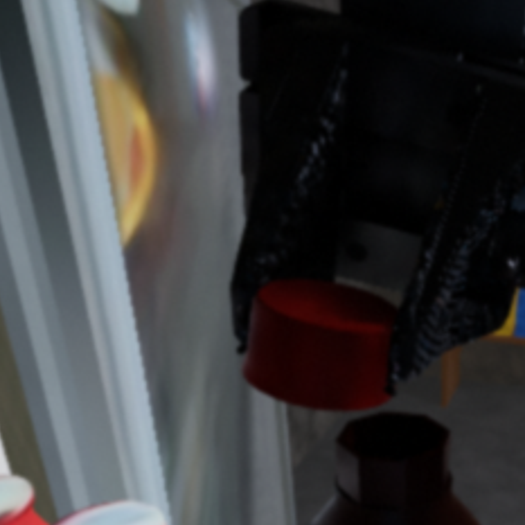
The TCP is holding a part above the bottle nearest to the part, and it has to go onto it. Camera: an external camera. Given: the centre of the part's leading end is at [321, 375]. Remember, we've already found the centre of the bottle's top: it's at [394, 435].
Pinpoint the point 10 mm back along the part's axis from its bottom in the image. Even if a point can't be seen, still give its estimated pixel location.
[328, 330]

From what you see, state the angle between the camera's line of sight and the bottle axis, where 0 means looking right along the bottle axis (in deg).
62.8

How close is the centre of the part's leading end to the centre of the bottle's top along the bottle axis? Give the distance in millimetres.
13.5 mm

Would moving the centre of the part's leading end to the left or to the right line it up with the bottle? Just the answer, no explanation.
Right

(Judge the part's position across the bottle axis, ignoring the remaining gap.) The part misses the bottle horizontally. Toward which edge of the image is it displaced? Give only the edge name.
left

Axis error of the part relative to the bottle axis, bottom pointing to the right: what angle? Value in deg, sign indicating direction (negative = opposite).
-10.5

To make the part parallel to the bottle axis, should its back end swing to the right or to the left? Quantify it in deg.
10.5 deg left

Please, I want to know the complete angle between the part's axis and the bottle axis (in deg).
10.7
